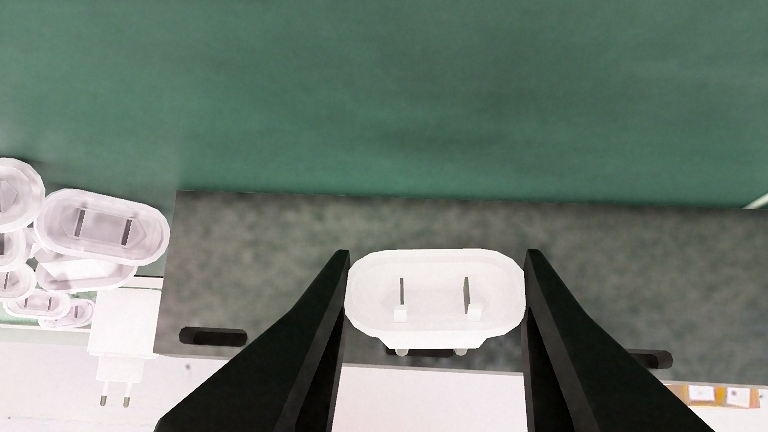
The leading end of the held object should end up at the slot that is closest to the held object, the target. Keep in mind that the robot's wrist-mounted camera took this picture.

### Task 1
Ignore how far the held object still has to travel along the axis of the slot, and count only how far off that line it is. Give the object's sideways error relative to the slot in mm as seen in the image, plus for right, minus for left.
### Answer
+4.0 mm
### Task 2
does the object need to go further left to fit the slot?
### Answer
yes
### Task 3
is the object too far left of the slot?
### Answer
no
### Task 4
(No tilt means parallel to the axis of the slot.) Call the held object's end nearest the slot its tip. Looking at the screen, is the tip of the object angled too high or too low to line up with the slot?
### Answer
Too low
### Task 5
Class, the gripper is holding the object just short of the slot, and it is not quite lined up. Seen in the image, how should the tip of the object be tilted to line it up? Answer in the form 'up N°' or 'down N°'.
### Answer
up 19°
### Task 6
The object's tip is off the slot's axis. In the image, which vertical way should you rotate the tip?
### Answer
Up
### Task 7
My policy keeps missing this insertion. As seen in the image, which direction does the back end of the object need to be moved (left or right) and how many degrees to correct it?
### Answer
Left, 2 degrees
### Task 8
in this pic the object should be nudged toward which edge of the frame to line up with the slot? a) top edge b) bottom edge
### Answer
a
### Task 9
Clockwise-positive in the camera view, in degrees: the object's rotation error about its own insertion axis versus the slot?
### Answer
-4°
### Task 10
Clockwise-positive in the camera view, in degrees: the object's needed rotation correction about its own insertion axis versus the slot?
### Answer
4°
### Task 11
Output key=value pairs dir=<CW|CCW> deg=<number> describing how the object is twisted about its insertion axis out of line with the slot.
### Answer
dir=CCW deg=4
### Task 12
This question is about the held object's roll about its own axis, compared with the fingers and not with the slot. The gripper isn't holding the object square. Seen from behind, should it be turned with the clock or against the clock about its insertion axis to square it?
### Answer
It should be turned with the clock.
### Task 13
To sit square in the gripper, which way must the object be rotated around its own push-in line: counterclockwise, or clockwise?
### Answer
It must be rotated clockwise, by 4 degrees.
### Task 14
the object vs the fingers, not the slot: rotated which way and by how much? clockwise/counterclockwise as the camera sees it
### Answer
counterclockwise, 4°
